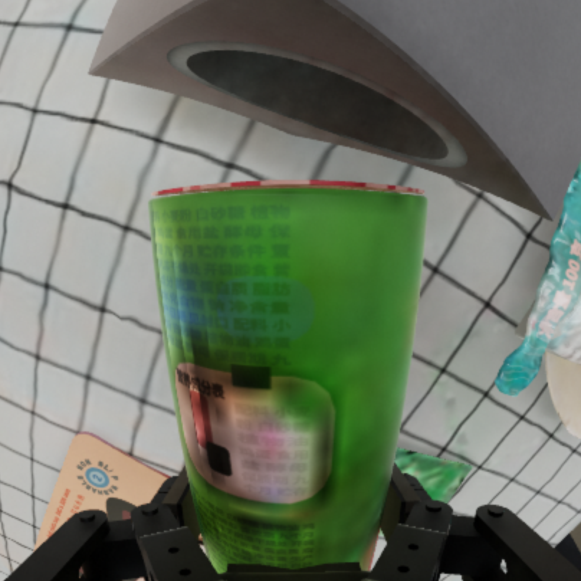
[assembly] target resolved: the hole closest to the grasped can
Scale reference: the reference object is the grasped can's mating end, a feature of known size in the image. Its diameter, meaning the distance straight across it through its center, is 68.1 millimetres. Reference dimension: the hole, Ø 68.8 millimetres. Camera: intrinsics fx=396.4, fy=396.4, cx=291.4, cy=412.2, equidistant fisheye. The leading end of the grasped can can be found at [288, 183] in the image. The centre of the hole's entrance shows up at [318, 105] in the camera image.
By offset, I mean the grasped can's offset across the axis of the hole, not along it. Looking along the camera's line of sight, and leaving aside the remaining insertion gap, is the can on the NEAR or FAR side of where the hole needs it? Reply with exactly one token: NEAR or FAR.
NEAR

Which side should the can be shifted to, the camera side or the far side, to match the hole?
The far side, 5 mm.

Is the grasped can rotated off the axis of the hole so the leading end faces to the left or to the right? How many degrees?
Left, 20°

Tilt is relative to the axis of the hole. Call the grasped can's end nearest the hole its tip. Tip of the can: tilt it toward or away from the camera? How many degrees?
Toward, 2°

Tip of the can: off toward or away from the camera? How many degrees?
Away, 2°

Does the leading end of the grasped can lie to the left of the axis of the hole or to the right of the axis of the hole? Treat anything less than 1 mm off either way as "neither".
neither

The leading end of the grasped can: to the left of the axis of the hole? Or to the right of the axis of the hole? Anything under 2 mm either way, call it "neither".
neither

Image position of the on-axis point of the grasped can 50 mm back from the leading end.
[289, 365]

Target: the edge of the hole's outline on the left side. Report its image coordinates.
[190, 70]

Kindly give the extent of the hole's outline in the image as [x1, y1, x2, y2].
[186, 50, 448, 159]

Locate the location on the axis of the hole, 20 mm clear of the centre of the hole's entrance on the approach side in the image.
[290, 173]

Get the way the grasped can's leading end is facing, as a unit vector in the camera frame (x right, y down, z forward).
[-0.01, -0.85, -0.53]

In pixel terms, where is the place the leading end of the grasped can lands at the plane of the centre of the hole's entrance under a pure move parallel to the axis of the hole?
[321, 102]

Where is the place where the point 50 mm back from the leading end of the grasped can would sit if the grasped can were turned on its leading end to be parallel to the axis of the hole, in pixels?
[228, 354]
